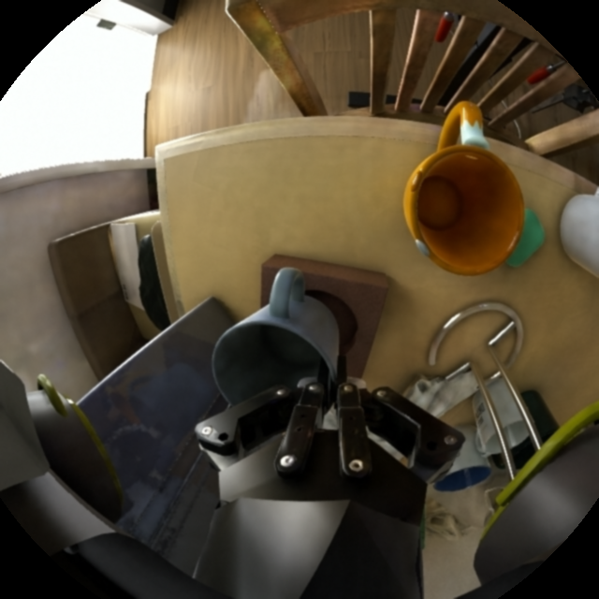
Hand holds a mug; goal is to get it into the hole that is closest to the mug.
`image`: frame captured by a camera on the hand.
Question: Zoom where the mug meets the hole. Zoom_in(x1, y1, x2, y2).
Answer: zoom_in(220, 250, 410, 440)
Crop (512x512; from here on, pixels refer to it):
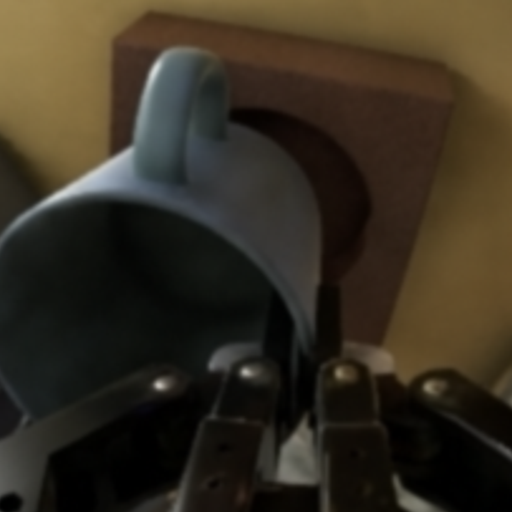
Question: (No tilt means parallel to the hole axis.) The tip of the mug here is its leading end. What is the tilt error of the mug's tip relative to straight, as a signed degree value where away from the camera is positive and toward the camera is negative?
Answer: +10°
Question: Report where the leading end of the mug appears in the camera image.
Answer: (212, 222)
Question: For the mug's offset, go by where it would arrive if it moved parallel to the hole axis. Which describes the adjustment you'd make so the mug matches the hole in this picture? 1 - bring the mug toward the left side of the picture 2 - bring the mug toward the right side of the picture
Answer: 2
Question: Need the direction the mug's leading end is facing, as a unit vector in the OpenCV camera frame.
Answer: [0.22, -0.26, 0.94]
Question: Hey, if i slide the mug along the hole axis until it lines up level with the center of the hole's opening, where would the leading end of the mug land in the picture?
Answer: (220, 206)
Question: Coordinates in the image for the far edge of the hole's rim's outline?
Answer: (222, 290)
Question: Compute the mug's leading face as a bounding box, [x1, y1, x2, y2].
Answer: [112, 119, 319, 315]
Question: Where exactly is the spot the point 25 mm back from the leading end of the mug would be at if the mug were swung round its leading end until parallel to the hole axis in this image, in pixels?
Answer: (194, 262)
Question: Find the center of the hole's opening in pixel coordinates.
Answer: (257, 212)
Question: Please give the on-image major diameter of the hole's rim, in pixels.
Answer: 227
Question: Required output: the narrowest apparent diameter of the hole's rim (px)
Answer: 187
